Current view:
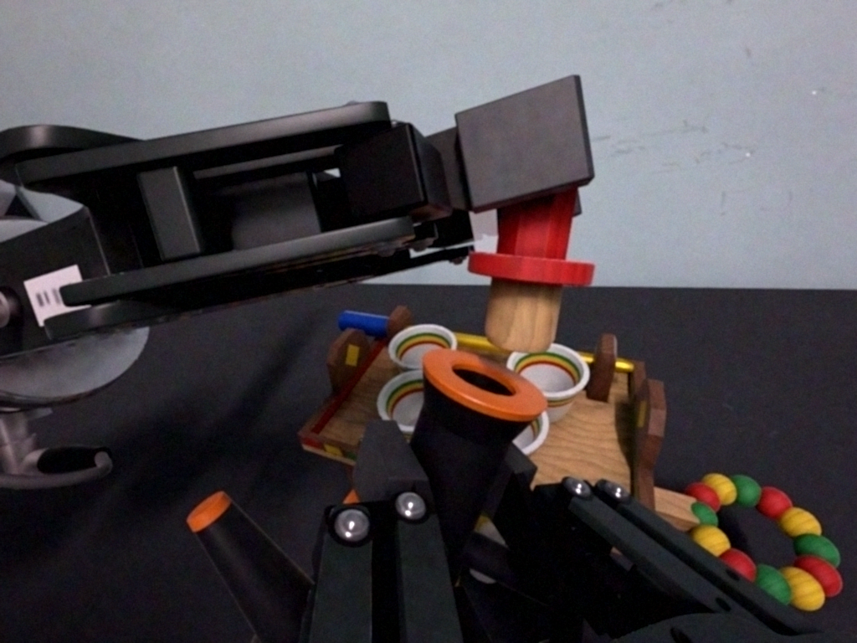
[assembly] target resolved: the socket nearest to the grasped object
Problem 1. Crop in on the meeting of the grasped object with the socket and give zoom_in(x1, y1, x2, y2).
zoom_in(320, 190, 610, 480)
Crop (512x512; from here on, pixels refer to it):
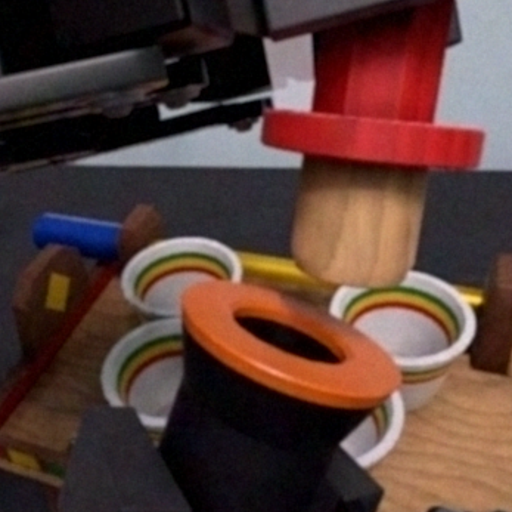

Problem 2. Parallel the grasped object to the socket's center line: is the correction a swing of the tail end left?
no

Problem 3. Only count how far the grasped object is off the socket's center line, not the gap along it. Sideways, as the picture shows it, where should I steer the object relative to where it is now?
Further left

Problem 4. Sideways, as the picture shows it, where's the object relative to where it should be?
Too far right

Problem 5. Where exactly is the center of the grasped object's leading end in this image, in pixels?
[348, 273]

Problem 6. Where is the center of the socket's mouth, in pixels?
[290, 329]

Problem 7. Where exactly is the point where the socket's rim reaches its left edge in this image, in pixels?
[233, 305]

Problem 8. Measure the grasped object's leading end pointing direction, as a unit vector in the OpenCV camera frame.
[-0.09, 0.97, 0.21]

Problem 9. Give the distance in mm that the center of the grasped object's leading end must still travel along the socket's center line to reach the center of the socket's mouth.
8.9 mm

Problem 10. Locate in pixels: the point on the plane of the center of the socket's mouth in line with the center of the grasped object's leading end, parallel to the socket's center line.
[320, 340]

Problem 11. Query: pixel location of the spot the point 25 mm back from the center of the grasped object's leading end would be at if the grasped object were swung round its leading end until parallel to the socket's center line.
[433, 64]
